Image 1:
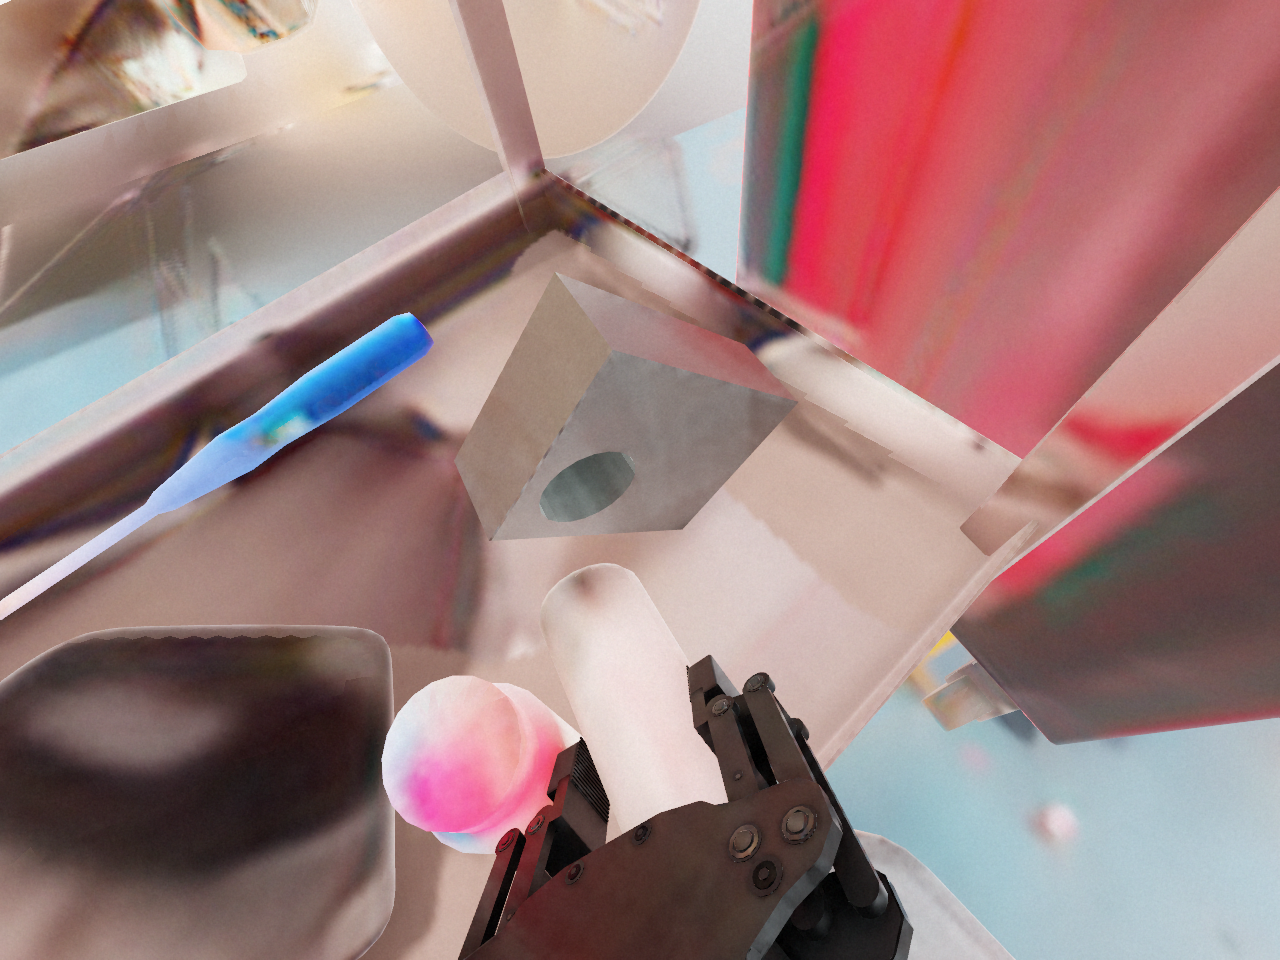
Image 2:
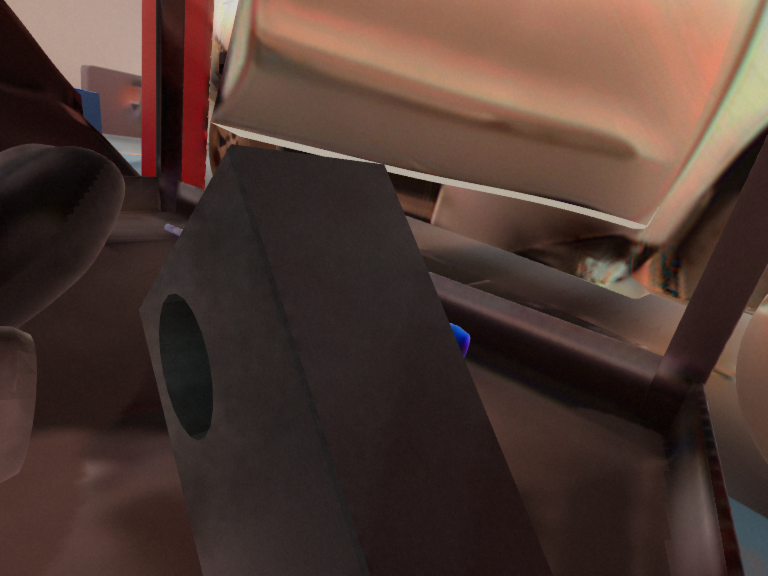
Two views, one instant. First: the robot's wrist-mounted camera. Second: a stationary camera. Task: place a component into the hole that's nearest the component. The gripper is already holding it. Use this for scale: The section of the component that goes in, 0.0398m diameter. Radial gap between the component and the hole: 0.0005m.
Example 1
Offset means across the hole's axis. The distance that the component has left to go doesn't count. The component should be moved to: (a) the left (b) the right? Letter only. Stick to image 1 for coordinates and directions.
b
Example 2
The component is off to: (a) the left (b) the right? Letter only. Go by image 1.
a
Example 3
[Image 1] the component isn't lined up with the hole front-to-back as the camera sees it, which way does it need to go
forward, toward the camera
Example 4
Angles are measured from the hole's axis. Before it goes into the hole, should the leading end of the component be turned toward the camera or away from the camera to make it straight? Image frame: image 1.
toward
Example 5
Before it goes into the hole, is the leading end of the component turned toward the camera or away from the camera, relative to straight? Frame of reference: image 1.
away
